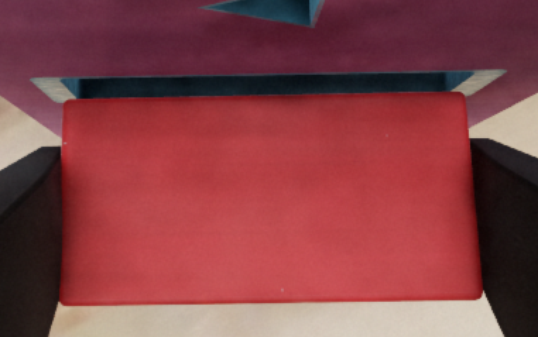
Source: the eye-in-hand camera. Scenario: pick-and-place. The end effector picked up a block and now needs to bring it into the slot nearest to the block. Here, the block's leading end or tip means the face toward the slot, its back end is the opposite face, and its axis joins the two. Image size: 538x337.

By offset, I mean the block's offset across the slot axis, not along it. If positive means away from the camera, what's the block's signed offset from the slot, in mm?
+2 mm
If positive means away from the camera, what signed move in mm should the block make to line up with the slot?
-2 mm
